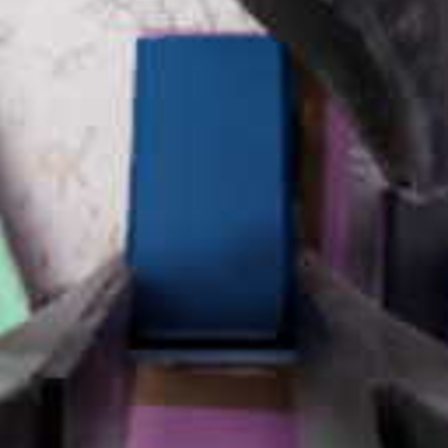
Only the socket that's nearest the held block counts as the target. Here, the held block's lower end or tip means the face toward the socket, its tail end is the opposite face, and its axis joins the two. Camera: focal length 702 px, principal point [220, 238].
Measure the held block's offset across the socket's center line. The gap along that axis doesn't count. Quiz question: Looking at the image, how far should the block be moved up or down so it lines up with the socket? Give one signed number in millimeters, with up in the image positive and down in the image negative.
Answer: -1.5 mm
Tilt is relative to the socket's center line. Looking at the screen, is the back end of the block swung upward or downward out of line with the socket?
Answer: upward
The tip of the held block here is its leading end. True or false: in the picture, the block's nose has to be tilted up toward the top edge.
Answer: True
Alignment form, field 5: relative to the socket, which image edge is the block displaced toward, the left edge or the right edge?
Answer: Left edge
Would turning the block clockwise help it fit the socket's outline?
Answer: Yes.
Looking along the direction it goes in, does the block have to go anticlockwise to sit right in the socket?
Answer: No
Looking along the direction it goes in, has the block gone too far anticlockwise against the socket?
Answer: Yes
